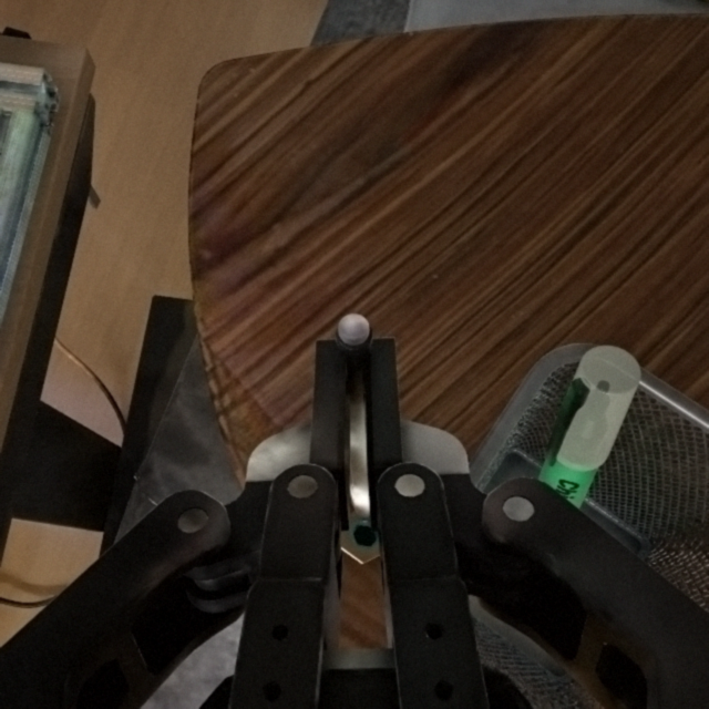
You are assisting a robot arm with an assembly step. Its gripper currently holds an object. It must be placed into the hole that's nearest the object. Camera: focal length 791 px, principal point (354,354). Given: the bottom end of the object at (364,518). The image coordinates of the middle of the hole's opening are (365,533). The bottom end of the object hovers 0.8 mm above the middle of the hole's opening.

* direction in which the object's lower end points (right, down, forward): [0.03, 0.48, 0.88]
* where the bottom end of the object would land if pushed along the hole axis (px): (364,518)

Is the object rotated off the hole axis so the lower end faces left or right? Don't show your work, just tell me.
right

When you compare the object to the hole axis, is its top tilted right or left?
left

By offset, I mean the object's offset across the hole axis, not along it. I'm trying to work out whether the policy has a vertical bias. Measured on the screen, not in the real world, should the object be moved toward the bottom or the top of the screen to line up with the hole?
Bottom

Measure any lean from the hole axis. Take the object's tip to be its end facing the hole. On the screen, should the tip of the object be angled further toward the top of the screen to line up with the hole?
Yes
